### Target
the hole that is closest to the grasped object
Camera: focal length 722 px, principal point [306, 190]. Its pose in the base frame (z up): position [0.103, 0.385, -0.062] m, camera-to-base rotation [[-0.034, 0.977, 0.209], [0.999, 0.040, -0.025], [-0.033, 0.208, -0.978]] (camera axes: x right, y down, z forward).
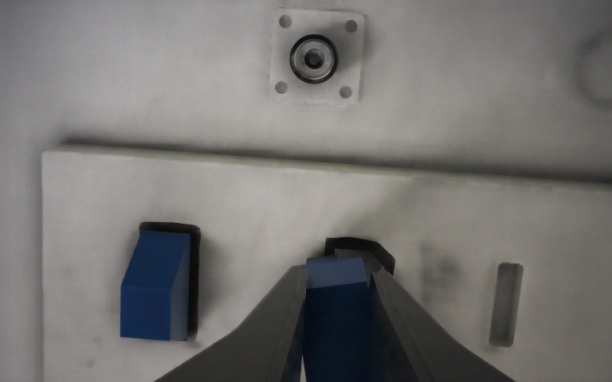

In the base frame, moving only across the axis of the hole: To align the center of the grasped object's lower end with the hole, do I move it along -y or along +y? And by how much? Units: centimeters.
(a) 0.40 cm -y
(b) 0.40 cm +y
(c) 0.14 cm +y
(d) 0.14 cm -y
b
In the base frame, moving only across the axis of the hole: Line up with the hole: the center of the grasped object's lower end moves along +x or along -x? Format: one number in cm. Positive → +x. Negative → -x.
-0.01
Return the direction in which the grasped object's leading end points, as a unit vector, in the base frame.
[0.04, 0.00, -1.00]
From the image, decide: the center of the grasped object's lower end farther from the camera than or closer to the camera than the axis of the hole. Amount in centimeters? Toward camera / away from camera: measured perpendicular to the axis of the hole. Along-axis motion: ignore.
closer, 0.03 cm
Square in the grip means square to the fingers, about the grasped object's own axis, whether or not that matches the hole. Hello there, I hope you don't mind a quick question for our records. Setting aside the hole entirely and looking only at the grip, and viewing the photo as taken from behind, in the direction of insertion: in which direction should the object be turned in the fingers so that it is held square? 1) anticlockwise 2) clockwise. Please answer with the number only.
2
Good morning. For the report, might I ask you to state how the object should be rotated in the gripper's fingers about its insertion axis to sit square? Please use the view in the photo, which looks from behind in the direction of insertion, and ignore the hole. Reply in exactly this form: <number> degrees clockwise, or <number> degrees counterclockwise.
11 degrees clockwise
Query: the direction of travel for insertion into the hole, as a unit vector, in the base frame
[0.00, 0.00, -1.00]
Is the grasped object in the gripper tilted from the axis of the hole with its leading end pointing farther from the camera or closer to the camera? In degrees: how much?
farther, 2 deg
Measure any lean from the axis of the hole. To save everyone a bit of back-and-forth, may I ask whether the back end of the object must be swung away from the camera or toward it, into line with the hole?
Away
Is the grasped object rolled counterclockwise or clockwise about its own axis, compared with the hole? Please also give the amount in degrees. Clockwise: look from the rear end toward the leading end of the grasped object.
counterclockwise, 12 deg
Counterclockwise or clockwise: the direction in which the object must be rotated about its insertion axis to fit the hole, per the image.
clockwise
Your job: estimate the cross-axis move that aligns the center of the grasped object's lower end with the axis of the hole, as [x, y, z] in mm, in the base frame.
[-0.1, 4.0, 0.0]
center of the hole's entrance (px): [356, 295]
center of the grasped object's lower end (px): [336, 299]
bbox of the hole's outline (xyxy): [328, 248, 384, 340]
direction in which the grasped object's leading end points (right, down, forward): [0.03, -0.17, 0.99]
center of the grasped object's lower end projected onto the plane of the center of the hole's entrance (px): [336, 295]
